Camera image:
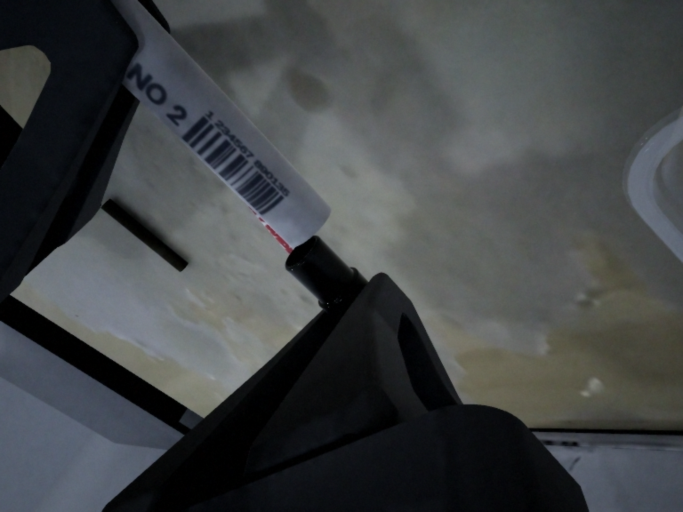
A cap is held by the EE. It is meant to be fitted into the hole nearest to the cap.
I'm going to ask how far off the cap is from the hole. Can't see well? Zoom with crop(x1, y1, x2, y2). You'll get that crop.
crop(230, 160, 400, 330)
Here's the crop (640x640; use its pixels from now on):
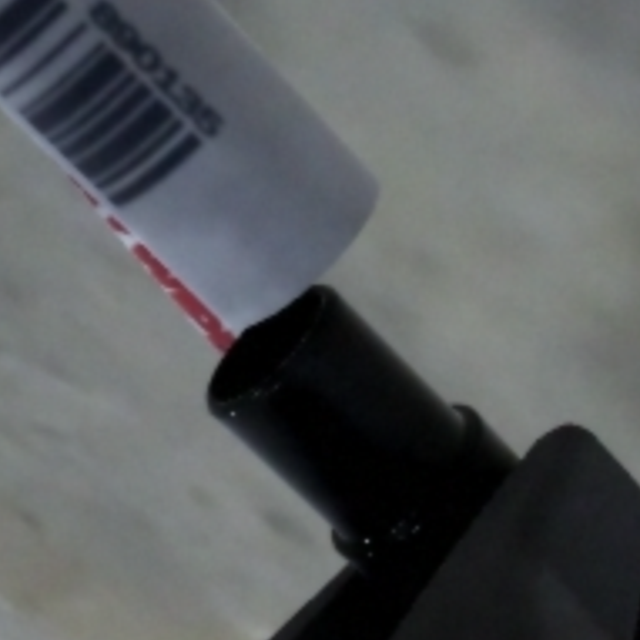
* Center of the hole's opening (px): x=302, y=250
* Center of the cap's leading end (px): x=265, y=344
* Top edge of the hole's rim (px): x=367, y=185
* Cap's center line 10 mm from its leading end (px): x=364, y=439
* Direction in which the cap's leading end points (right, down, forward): [-0.65, -0.66, -0.39]
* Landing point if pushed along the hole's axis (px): x=235, y=315
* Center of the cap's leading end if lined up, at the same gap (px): x=331, y=279
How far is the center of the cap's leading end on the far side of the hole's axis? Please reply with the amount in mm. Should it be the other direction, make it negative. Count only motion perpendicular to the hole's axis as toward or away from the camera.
0.2
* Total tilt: 1°
